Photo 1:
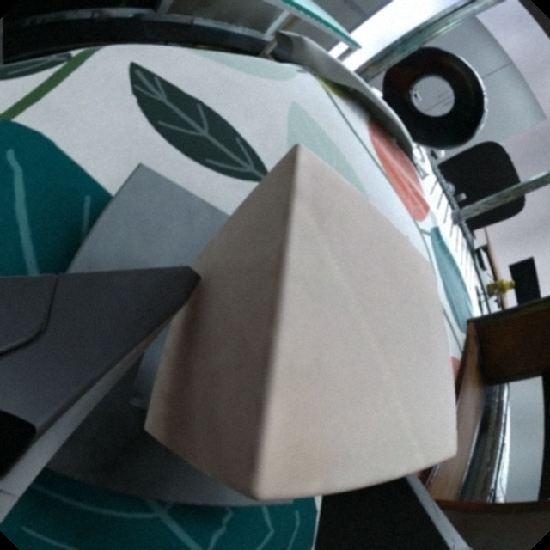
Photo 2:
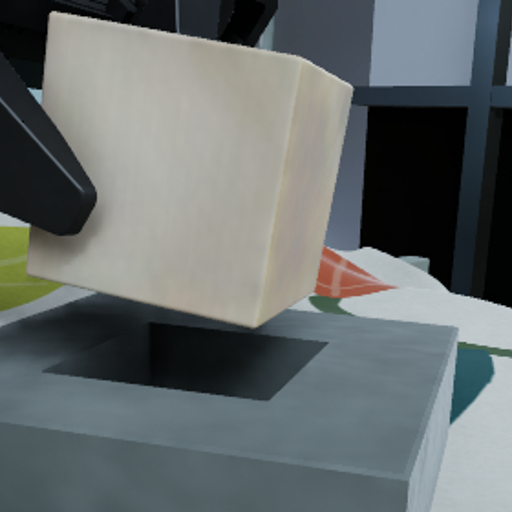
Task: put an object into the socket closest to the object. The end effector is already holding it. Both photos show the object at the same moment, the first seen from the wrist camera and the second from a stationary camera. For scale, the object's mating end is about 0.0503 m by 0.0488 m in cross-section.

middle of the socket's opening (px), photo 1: (218, 357)
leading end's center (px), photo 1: (243, 366)
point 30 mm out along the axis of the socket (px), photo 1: (266, 355)
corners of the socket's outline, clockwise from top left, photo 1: (179, 263), (286, 317), (259, 437), (128, 405)
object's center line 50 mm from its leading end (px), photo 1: (400, 320)
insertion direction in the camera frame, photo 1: [-0.59, 0.28, 0.76]
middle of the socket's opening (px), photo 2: (199, 355)
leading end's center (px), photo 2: (185, 285)
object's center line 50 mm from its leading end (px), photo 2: (217, 55)
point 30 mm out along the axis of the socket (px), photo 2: (200, 227)
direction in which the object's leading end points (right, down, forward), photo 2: [-0.19, 0.95, 0.26]
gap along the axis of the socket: 17 mm
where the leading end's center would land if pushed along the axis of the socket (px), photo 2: (185, 356)
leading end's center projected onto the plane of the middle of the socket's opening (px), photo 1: (220, 365)
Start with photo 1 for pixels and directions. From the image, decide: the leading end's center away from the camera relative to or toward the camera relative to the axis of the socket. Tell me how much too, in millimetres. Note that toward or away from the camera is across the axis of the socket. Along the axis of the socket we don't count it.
away, 1 mm
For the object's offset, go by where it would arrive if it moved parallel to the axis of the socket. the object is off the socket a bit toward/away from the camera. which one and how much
away, 1 mm
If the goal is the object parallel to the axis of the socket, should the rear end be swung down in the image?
yes
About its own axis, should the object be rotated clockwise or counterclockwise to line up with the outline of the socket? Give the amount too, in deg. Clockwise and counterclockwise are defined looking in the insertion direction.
clockwise, 1°
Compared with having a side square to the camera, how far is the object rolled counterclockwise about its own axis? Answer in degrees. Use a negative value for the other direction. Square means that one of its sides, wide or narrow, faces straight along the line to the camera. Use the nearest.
-26
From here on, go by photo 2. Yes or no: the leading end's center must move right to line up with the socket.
yes
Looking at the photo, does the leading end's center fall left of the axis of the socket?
yes
